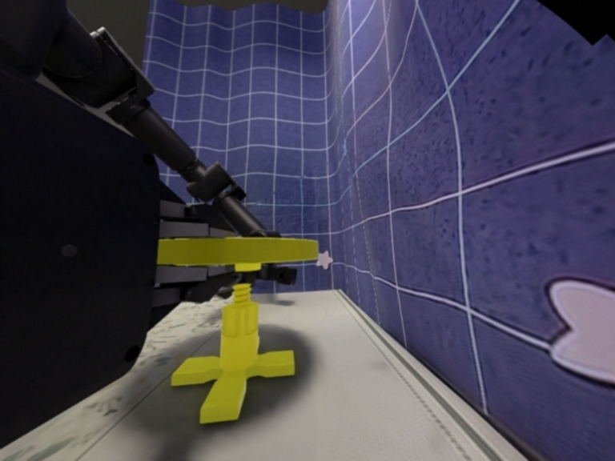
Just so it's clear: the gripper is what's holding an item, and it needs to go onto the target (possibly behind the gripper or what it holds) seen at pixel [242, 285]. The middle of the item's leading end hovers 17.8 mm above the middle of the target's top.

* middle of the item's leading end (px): [244, 269]
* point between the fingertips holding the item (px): [220, 251]
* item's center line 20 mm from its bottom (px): [244, 254]
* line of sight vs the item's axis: 85 deg
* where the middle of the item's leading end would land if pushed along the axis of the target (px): [243, 284]
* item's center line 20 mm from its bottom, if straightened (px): [244, 254]
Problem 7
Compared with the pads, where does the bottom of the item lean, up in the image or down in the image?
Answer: down
